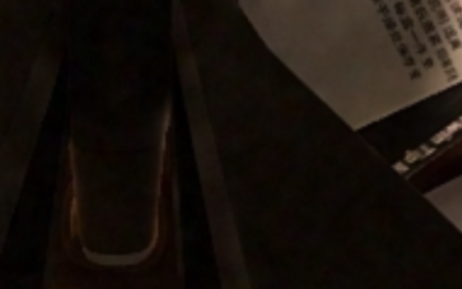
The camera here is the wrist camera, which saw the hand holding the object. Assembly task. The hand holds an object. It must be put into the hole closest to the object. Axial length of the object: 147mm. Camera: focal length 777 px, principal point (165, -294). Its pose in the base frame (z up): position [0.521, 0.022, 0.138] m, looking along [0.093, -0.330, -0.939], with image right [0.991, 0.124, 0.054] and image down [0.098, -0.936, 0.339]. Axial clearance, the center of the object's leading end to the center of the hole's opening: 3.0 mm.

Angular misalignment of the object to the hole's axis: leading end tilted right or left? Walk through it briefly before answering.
Leading end at (117, 231)
30 mm back along its center line: (118, 84)
If it were straight, that would be at (139, 81)
The difference has a component of 20.0 px left
At about 7.07 px/mm, that's 20.0 / 7.07 = 2.8 mm
Its back end leans asin(2.8 / 30) = 5° that way, so its leading end points right
Final answer: right
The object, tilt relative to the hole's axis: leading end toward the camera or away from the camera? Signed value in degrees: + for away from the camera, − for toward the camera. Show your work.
Leading end at (117, 231)
30 mm back along its center line: (118, 84)
If it were straight, that would be at (139, 81)
The difference has a component of 5.4 px toward the camera
At about 5.58 px/mm, that's 5.4 / 5.58 = 1.0 mm
Its back end leans asin(1.0 / 30) = 2° that way, so its leading end points away from the camera
Final answer: 2
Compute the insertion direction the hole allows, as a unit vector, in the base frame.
[0.00, -1.00, 0.00]
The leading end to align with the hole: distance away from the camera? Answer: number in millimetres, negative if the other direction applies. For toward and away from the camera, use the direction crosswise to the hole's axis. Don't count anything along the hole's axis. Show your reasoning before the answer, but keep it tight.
Leading end at (117, 231), hole at (114, 217)
Gap along the axis ≈ 3.0 mm
Pushed straight in, it lands at (115, 245)
Its miss has a component of 27.7 px toward the camera
Scale that way ≈ 6.11 px/mm
Offset = 27.7 / 6.11 = 4.5 mm
Final answer: 4.5
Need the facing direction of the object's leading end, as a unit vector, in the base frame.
[0.10, -0.99, -0.02]
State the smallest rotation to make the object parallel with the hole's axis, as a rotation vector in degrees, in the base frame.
[-1, 0, -6]
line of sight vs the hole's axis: 37°
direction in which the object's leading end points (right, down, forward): [-0.03, 0.93, 0.36]
